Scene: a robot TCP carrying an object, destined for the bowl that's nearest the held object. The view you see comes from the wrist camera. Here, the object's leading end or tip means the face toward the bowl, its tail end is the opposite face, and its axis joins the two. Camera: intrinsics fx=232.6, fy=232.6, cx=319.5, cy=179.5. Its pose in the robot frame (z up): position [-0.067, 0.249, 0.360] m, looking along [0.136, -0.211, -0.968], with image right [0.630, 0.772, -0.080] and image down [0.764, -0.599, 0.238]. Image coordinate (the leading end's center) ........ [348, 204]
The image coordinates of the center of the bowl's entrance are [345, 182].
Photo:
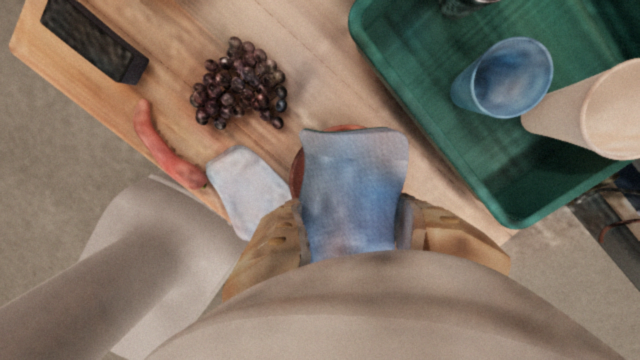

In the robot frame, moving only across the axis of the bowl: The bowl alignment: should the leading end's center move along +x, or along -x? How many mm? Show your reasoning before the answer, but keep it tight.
Move right ≈ 1.2 mm, along [0.63, 0.77, 0.00]
Move down in the image ≈ 14.8 mm, along [0.77, -0.63, 0.00]
x: 1.2 × 0.63 + 14.8 × 0.77 = 12.2 mm
Final answer: +x, 12.2 mm
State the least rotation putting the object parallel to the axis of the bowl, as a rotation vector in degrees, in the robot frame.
[-3, -2, 0]
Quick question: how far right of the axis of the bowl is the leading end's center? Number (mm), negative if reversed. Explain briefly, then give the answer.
Leading end at [348, 204], bowl at [345, 182]
Gap along the axis ≈ 124.3 mm
Pushed straight in, it lands at [344, 171]
Its miss has a component of 0.9 px left
Scale that way ≈ 0.77 px/mm
Offset = 0.9 / 0.77 = 1.2 mm
Final answer: -1.2
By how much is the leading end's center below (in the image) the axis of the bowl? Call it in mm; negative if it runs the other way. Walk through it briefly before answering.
Leading end at [348, 204], bowl at [345, 182]
Gap along the axis ≈ 124.3 mm
Pushed straight in, it lands at [344, 171]
Its miss has a component of 11.0 px up in the image
Scale that way ≈ 0.74 px/mm
Offset = 11.0 / 0.74 = 14.9 mm
Final answer: -14.9
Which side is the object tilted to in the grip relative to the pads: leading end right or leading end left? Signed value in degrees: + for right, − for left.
0
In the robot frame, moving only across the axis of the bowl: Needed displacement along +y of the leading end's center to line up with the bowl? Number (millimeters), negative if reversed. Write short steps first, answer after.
Move right ≈ 1.2 mm, along [0.63, 0.77, 0.00]
Move down in the image ≈ 14.8 mm, along [0.77, -0.63, 0.00]
y: 1.2 × 0.77 + 14.8 × -0.63 = -8.4 mm
Final answer: -8.4
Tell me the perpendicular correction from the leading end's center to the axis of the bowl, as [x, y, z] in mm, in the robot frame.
[12.2, -8.4, 0.0]
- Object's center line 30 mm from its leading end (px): [349, 221]
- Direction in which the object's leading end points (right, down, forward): [0.09, -0.29, 0.95]
